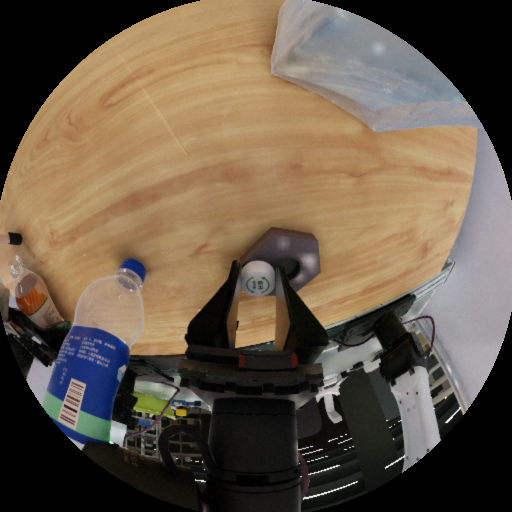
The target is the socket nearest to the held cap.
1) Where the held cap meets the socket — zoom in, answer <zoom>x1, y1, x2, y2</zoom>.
<zoom>170, 190, 310, 330</zoom>
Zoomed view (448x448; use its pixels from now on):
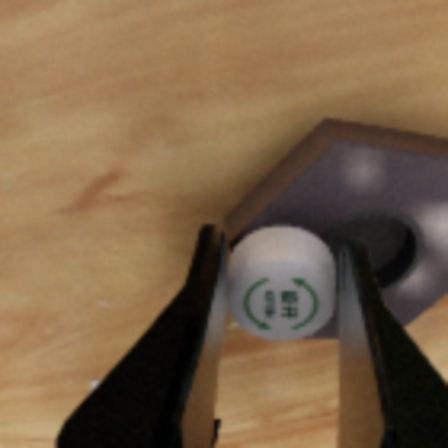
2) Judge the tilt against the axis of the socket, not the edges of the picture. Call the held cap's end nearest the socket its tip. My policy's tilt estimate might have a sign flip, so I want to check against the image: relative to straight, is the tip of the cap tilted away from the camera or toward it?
The tip is tilted away from the camera.
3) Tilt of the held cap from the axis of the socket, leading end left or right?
Right
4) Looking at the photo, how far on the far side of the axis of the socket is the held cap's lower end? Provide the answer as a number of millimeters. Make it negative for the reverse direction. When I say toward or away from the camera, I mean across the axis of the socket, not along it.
-10.0
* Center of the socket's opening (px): (367, 257)
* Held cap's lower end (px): (281, 269)
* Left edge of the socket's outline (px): (318, 273)
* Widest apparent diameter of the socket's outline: 104 px
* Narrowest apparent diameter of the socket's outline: 74 px
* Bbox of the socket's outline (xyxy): [316, 215, 416, 295]
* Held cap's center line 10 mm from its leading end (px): (281, 292)
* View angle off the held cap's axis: 38.4 degrees
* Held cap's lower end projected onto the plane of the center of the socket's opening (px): (279, 260)
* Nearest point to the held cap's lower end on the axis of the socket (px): (371, 266)
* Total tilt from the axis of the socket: 10.1 degrees
